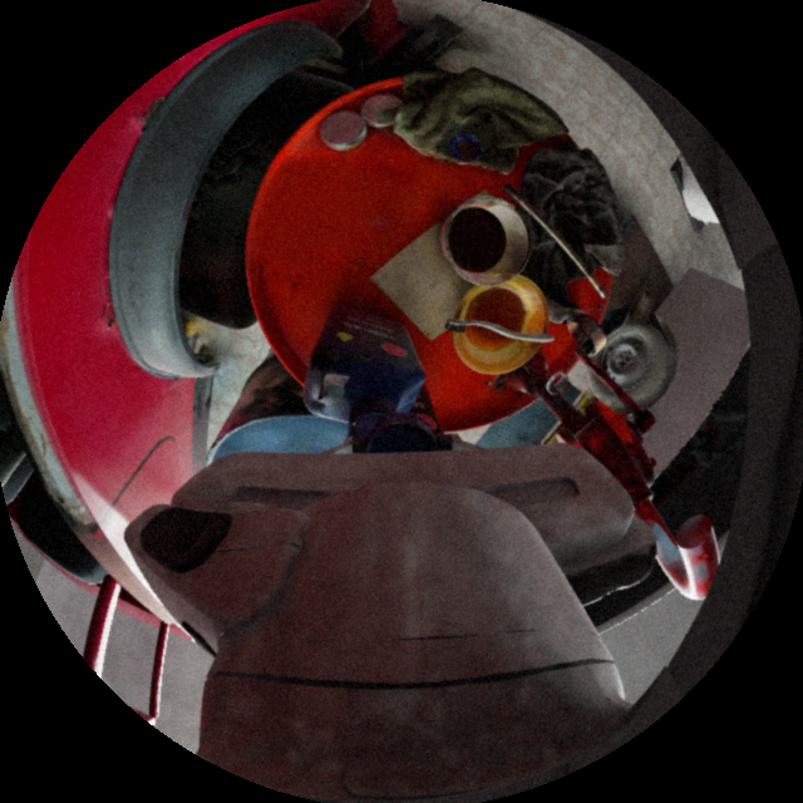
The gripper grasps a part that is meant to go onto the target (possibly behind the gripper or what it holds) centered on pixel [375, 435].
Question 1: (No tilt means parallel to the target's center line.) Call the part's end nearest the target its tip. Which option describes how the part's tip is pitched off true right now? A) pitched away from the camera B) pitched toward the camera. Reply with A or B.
A
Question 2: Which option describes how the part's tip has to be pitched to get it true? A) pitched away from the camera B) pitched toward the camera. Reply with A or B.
B
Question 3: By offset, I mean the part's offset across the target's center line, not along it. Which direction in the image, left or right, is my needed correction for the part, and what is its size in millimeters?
Left, 19.0 mm
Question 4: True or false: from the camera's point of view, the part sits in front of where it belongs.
True
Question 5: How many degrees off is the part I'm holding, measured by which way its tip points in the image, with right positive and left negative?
4°
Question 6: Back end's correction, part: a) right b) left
a
